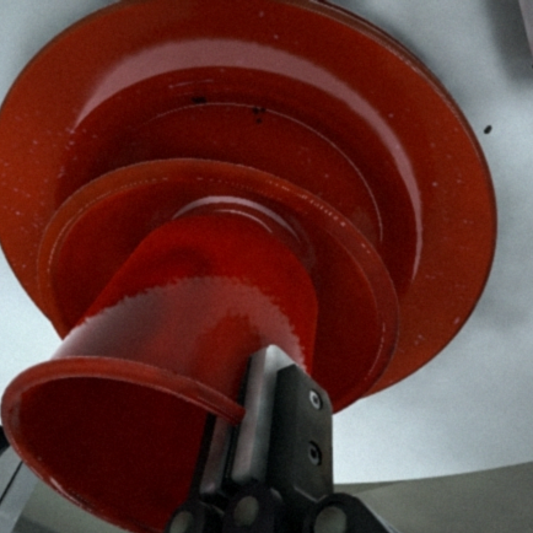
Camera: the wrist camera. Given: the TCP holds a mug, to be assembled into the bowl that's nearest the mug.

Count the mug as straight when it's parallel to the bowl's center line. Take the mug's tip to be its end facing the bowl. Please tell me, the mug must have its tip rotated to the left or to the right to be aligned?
To the left.
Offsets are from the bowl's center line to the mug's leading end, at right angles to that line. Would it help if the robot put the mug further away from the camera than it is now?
Yes
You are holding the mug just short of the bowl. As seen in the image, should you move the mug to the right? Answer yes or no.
No
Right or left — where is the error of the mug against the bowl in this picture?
Right
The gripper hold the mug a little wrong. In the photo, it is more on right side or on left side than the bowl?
Right side
